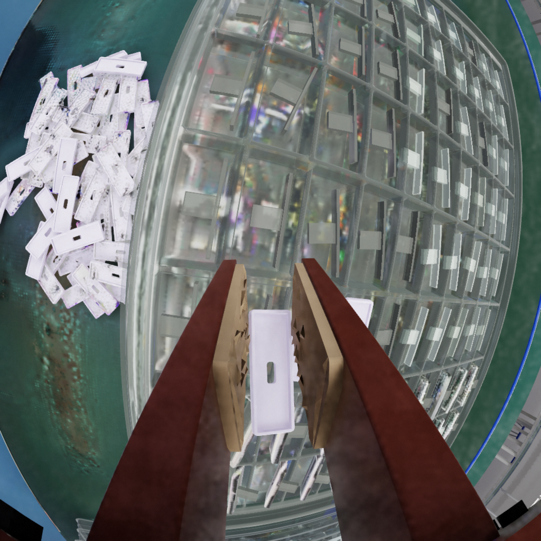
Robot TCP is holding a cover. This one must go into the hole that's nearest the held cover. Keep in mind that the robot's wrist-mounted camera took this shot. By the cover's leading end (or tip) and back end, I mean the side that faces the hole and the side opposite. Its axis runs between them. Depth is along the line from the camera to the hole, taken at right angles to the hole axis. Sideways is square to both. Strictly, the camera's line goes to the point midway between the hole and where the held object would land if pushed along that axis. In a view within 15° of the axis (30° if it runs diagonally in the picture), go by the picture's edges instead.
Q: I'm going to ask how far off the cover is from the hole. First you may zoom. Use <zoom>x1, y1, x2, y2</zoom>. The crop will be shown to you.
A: <zoom>140, 220, 380, 460</zoom>
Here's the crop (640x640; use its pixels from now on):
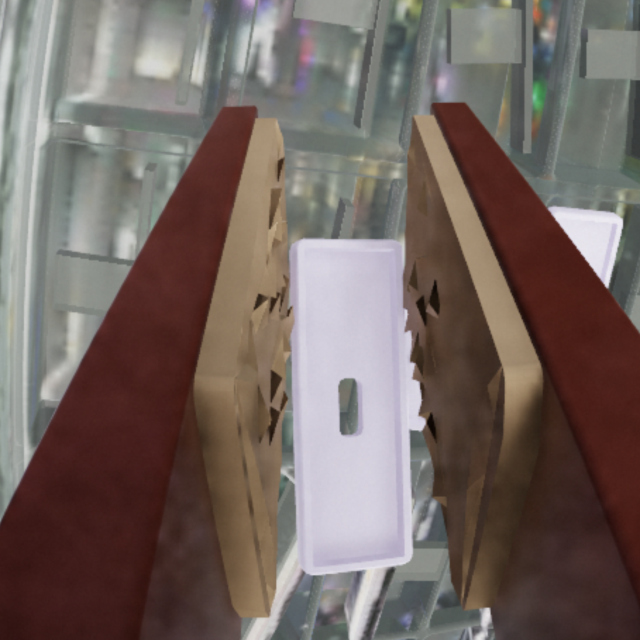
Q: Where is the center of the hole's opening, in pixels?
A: (291, 324)
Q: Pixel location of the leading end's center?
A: (346, 406)
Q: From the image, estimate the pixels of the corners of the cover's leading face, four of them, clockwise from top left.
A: (288, 242), (392, 243), (402, 555), (297, 568)
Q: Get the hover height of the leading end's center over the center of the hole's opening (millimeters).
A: 18.9 mm
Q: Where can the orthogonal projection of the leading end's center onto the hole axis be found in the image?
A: (334, 396)
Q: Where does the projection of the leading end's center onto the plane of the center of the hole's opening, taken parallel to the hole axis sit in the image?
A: (301, 334)
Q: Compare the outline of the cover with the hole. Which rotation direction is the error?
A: Counterclockwise
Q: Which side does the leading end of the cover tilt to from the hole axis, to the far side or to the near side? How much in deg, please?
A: Far side, 23.0 degrees
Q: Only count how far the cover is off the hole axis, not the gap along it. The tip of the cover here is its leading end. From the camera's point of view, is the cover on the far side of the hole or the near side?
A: The far side
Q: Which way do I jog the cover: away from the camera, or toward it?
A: toward
